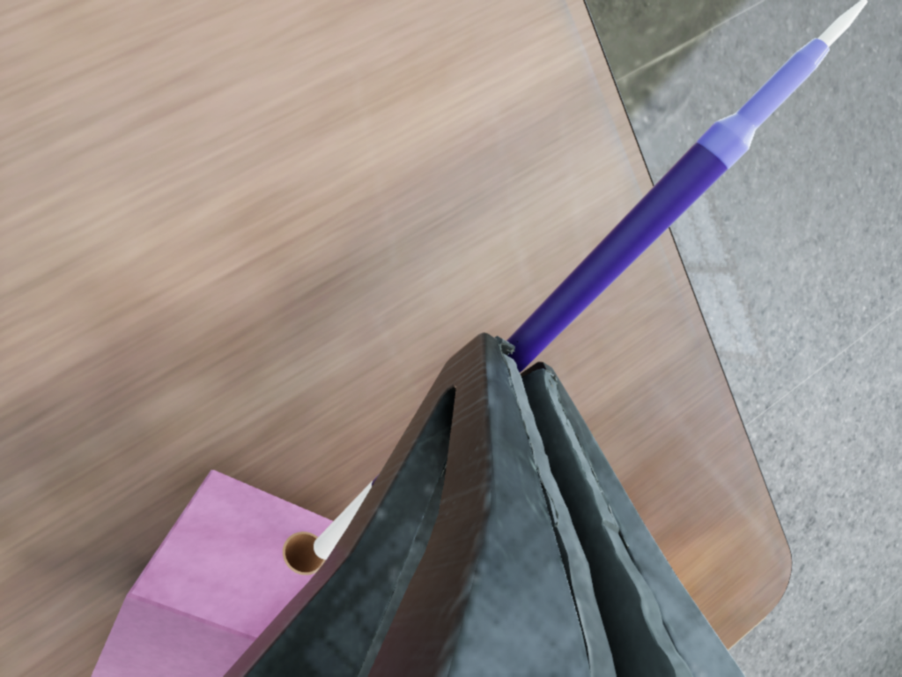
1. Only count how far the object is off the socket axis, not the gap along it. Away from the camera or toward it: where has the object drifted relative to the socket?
Away from it

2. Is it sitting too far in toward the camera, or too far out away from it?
Too far out away from it

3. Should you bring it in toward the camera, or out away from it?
In toward the camera

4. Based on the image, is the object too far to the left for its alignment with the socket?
No

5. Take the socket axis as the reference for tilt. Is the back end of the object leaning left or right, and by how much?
Right, 5°

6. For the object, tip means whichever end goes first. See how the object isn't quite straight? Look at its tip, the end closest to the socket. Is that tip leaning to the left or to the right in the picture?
Left
